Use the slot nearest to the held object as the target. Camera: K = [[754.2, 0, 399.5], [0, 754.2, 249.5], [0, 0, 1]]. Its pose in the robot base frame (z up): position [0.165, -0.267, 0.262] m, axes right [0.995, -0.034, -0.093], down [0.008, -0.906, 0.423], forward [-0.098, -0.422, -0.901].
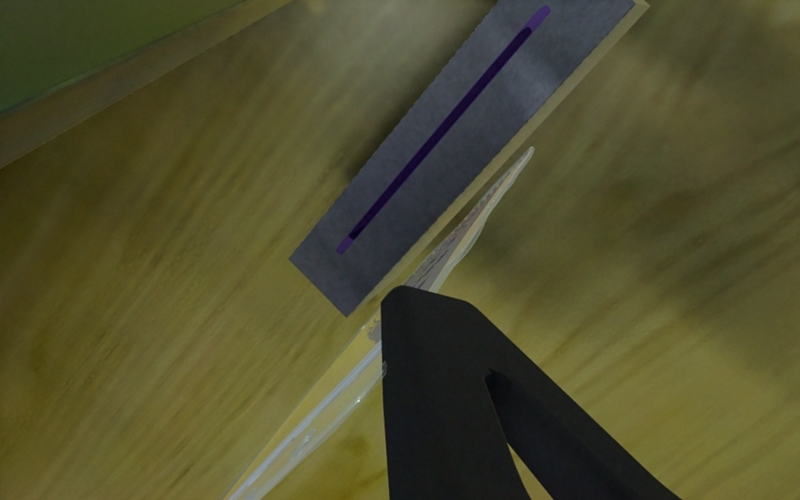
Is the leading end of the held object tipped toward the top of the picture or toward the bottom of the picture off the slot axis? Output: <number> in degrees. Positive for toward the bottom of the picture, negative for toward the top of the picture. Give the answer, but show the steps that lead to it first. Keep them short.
Leading end at [440, 245]
50 mm back along its center line: [378, 325]
If it were straight, that would be at [362, 309]
The difference has a component of 14.2 px toward the bottom of the picture
At about 4.44 px/mm, that's 14.2 / 4.44 = 3.2 mm
Its tail end leans asin(3.2 / 50) = 4° that way, so its leading end points toward the top of the picture
Answer: -4

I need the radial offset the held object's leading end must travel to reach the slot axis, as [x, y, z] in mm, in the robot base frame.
[-3.6, 26.6, -5.0]

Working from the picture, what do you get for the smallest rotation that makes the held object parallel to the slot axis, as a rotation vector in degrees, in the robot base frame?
[-4, -4, 0]

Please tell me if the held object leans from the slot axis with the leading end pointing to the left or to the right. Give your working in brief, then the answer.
Leading end at [440, 245]
50 mm back along its center line: [378, 325]
If it were straight, that would be at [362, 309]
The difference has a component of 15.7 px to the right
At about 4.41 px/mm, that's 15.7 / 4.41 = 3.6 mm
Its tail end leans asin(3.6 / 50) = 4° that way, so its leading end points to the left
Answer: left

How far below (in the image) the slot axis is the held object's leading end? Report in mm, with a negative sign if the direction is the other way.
26.9
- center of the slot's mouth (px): [432, 142]
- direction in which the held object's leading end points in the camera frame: [0.31, -0.34, 0.89]
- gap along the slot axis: 4.5 mm
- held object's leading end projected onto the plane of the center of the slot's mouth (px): [446, 241]
